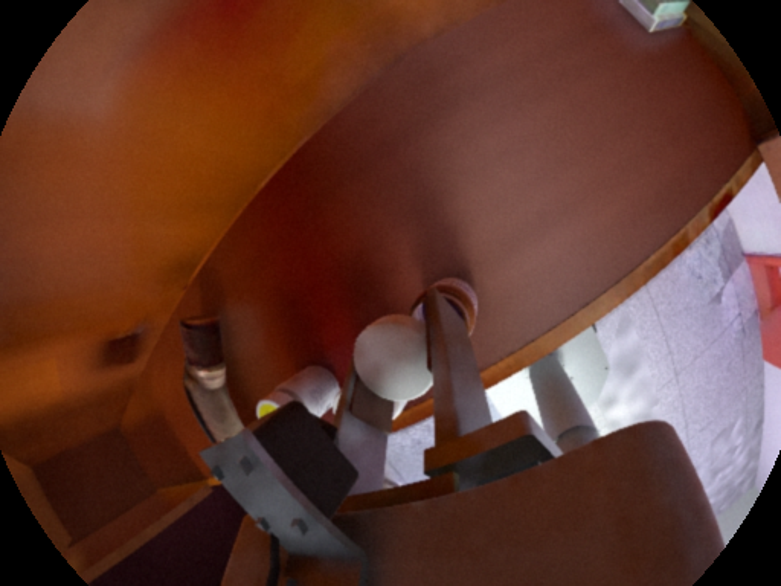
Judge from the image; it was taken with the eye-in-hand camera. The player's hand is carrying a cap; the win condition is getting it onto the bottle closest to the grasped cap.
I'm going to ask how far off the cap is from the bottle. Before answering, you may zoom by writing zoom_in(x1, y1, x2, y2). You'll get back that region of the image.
zoom_in(340, 250, 510, 420)
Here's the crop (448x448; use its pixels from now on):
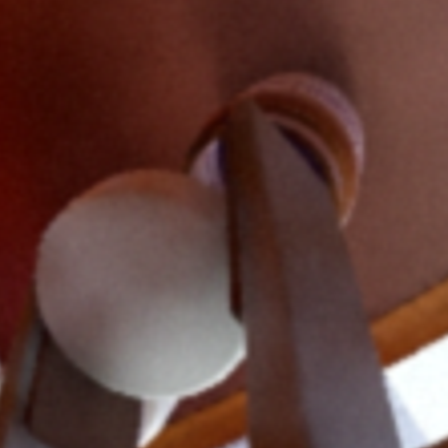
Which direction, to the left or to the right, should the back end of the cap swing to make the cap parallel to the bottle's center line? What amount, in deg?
Right, 2.0 degrees
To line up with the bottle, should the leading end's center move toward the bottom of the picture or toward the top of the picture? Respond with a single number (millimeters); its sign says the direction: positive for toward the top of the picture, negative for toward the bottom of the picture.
7.9
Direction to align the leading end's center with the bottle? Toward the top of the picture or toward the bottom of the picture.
Up
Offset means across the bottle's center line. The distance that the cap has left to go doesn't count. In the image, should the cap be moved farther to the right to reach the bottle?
Yes
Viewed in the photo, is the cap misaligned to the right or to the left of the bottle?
Left
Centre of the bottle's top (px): (256, 201)
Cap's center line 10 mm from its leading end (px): (139, 299)
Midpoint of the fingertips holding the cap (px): (184, 214)
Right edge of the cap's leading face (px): (269, 287)
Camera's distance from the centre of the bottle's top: 14.5 cm
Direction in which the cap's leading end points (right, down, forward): [0.35, -0.19, 0.92]
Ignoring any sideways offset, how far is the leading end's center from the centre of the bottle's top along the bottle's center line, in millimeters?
Unclear at this size: probably 11 to 27 mm. A closer look would settle it.
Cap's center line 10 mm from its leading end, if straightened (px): (142, 296)
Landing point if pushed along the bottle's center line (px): (193, 235)
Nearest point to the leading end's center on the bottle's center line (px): (233, 237)
